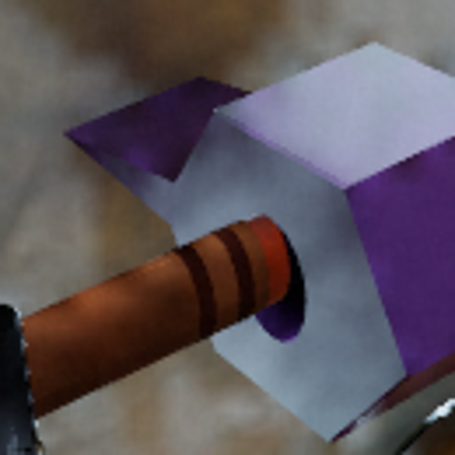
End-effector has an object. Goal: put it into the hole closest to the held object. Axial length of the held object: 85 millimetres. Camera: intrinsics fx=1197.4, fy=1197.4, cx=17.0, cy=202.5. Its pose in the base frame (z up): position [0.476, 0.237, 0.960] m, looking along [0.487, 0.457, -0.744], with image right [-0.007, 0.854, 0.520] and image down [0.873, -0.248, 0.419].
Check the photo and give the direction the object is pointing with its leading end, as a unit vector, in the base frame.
[-0.20, 0.98, 0.10]
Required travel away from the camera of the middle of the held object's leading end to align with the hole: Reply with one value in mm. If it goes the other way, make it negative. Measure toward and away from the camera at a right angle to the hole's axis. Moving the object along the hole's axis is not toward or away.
+11.9
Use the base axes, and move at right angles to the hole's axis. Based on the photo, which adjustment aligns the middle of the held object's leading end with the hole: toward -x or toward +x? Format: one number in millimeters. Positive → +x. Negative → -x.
+10.1
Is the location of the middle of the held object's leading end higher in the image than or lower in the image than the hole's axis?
higher
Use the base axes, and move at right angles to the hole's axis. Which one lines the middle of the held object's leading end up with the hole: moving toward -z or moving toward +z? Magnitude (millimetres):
-z, 6.7 mm
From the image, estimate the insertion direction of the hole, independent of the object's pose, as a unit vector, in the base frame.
[-0.13, 0.99, 0.00]
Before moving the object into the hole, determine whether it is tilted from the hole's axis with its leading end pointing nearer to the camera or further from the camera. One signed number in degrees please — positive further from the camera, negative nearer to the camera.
-7
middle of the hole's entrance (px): (271, 280)
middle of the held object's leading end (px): (273, 255)
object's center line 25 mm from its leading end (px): (77, 346)
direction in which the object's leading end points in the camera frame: [0.89, -0.37, 0.28]
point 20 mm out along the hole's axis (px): (139, 346)
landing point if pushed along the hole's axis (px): (312, 236)
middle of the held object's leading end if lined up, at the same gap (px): (234, 299)
